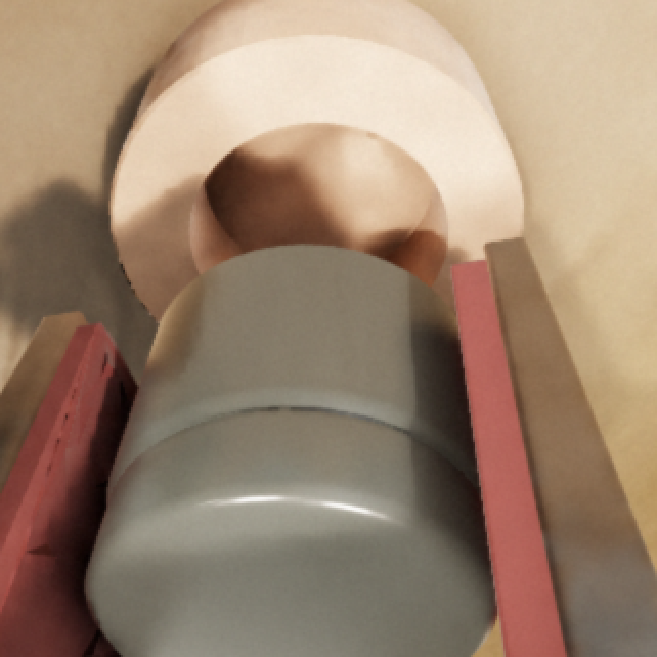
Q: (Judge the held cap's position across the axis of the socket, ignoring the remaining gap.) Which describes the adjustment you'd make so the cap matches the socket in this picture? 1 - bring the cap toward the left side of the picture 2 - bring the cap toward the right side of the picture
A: 2

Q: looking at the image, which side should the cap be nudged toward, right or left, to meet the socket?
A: right

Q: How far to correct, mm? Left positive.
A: -0.8 mm

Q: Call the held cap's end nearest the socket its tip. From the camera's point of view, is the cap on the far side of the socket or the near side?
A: The near side

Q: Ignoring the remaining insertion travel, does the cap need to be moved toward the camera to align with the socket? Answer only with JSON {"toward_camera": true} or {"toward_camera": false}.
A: {"toward_camera": false}

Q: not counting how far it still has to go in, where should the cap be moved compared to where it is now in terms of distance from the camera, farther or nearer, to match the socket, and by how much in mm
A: farther, 3.9 mm

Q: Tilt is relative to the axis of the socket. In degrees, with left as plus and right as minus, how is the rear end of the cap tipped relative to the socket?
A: +3°
